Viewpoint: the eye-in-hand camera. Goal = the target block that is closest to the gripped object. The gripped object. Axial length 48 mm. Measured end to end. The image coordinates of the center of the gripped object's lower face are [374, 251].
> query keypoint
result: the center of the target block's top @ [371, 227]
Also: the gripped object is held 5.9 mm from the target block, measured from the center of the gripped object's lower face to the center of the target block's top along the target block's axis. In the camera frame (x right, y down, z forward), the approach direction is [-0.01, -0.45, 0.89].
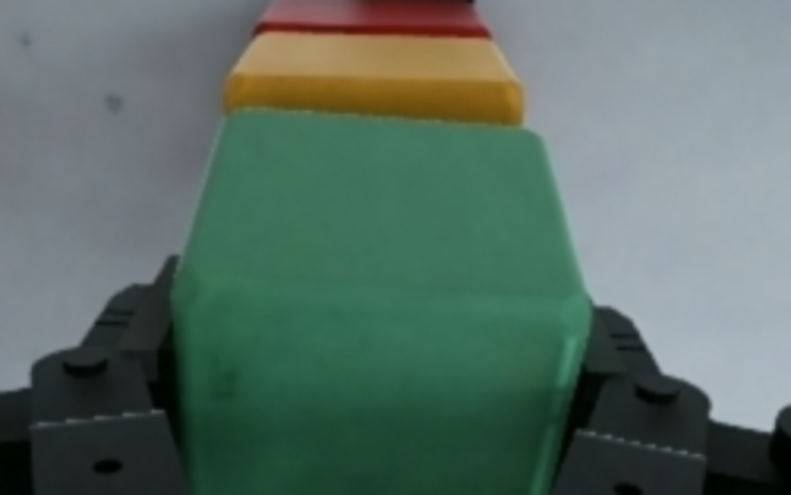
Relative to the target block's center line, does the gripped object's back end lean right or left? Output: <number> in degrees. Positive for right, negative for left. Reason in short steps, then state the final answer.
Leading end at [374, 251]
30 mm back along its center line: [372, 366]
If it were straight, that would be at [374, 327]
The difference has a component of 1.0 px left
At about 7.32 px/mm, that's 1.0 / 7.32 = 0.1 mm
Its back end leans asin(0.1 / 30) = 0° that way
Answer: 0

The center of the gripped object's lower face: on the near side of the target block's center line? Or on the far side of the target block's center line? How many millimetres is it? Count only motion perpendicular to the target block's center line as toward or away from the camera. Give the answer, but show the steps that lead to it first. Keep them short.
Leading end at [374, 251], target block at [371, 227]
Gap along the axis ≈ 5.9 mm
Pushed straight on, it lands at [374, 239]
Its miss has a component of 11.4 px to the far side
Scale that way ≈ 5.75 px/mm
Offset = 11.4 / 5.75 = 2.0 mm
Answer: 2.0 mm to the far side

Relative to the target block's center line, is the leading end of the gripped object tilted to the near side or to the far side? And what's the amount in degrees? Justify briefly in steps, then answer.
If it were straight, the gripped object would be seen about 20° from end-on
It's seen about 32° from end-on
Its back end leans 32 - 20 = 12° to the far side, so its leading end points to the near side
Answer: 12° to the near side

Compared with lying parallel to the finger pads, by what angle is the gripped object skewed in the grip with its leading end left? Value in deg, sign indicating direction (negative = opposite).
1

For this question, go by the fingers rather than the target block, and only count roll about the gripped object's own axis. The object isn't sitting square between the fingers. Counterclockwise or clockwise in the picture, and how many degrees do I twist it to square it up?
Counterclockwise, 2°

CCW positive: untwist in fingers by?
+2°

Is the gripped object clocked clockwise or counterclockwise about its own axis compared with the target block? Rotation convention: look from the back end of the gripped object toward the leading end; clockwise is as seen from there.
clockwise

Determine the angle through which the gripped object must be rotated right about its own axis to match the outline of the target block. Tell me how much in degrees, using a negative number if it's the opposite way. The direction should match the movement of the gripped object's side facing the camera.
-3

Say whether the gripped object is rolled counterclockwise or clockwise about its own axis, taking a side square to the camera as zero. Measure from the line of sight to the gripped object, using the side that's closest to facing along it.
clockwise

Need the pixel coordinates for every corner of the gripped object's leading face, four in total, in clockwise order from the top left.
[224, 101], [545, 124], [498, 375], [230, 358]

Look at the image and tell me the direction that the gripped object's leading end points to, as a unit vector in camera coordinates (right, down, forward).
[0.00, -0.62, 0.78]

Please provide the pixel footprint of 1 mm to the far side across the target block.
5.8

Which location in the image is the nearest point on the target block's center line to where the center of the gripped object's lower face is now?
[371, 239]
